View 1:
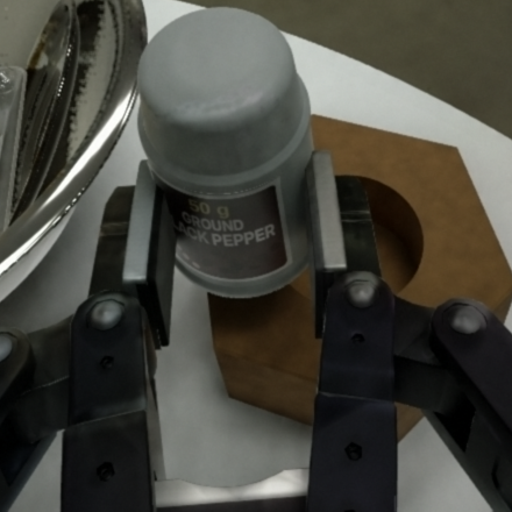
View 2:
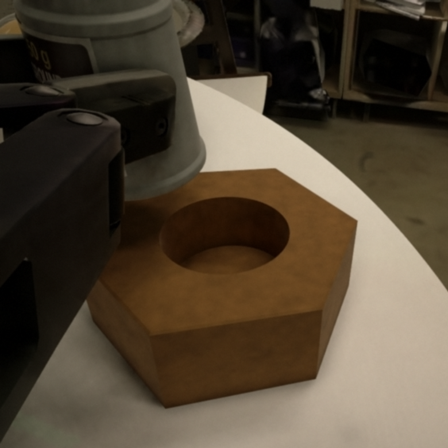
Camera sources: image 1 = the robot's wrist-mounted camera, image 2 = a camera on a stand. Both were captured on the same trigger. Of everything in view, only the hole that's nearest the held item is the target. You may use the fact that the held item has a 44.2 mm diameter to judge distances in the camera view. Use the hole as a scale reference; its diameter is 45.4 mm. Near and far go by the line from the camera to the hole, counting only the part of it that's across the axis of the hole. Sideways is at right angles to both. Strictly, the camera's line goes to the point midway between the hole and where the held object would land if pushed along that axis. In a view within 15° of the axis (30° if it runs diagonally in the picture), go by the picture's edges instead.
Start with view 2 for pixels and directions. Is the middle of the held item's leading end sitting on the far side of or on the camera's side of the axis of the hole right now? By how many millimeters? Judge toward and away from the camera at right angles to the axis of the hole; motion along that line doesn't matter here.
13.7 mm to the far side
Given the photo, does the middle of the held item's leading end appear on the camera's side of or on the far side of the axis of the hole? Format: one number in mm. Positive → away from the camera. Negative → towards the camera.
13.7
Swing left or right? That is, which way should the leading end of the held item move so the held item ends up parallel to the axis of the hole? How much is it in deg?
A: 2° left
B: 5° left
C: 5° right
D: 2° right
A
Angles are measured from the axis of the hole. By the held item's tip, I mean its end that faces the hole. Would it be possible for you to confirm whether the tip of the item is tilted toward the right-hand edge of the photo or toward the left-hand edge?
It is tilted toward the right-hand edge.
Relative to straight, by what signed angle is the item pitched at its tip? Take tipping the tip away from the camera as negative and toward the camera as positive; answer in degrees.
-4°
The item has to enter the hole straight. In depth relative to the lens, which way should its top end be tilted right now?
Away from the lens
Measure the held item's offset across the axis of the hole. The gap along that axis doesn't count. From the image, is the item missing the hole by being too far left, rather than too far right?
Yes
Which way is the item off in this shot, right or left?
It's off to the left.
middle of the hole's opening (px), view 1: (347, 237)
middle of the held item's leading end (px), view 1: (244, 219)
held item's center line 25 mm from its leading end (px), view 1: (236, 172)
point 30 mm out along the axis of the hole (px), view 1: (347, 179)
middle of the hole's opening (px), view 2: (226, 231)
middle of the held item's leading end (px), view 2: (138, 161)
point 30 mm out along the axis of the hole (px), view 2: (221, 159)
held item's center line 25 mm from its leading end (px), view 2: (121, 92)
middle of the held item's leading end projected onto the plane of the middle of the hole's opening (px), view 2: (148, 217)
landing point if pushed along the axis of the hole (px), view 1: (252, 262)
